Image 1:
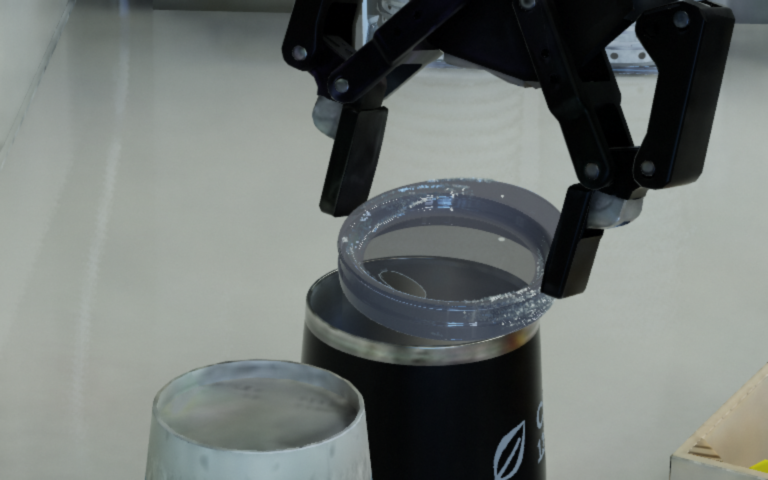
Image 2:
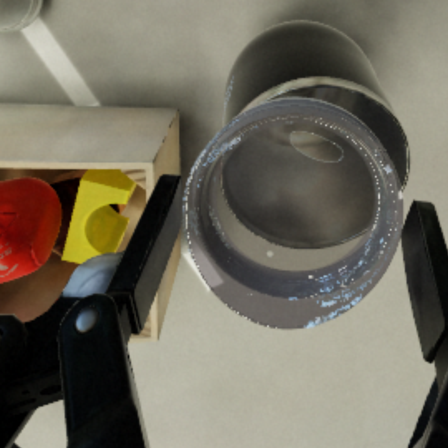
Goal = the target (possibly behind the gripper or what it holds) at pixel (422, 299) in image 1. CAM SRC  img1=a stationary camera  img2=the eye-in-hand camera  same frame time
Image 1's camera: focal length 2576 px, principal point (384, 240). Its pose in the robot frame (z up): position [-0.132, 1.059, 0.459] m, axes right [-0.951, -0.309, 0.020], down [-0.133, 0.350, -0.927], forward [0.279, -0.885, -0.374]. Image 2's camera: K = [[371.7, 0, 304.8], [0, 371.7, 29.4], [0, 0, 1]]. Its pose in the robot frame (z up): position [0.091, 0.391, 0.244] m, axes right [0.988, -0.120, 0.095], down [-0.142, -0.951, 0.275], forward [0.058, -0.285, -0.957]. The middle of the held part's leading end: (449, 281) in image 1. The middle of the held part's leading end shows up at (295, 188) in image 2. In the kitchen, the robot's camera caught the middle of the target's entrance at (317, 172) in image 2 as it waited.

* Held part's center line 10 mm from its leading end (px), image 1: (451, 256)
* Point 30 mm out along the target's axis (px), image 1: (424, 217)
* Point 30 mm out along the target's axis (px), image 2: (328, 230)
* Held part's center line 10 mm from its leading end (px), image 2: (294, 203)
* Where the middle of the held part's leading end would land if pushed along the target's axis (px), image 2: (293, 174)
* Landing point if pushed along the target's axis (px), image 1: (448, 305)
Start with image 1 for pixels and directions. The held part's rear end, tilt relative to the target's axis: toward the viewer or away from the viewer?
Toward
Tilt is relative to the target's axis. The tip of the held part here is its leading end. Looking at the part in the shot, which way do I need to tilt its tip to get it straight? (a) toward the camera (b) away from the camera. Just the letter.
a
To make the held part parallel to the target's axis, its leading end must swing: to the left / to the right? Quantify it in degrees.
1 degree right
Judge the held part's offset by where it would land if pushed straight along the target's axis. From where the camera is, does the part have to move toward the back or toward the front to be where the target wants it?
back
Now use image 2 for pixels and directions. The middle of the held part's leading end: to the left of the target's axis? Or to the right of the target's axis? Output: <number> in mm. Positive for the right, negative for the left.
-9.6
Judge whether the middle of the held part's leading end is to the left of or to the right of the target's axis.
Left
